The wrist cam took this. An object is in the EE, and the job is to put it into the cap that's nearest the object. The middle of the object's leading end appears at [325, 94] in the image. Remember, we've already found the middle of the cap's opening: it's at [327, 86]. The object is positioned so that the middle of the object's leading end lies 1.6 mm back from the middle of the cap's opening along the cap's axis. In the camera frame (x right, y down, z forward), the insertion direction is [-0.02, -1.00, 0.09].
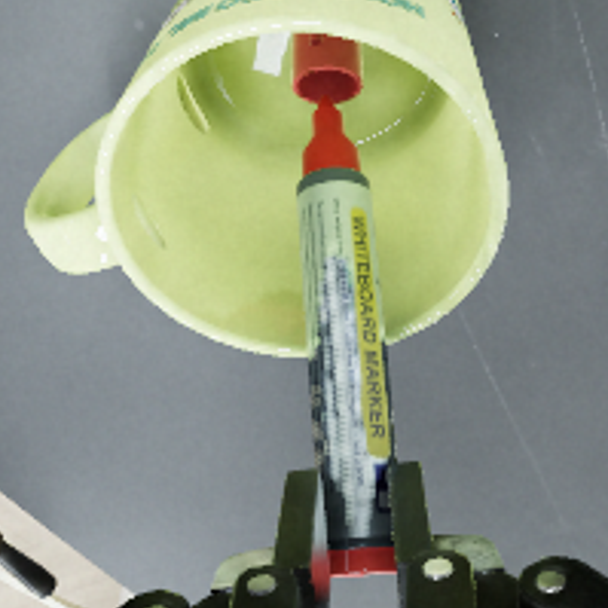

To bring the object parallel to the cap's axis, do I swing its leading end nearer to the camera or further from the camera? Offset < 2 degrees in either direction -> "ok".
ok
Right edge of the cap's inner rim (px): [357, 86]
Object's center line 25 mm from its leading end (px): [332, 178]
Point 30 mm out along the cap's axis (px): [329, 189]
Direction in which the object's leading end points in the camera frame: [-0.07, -0.99, 0.10]
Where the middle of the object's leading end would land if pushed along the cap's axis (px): [325, 89]
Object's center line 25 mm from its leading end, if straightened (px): [326, 179]
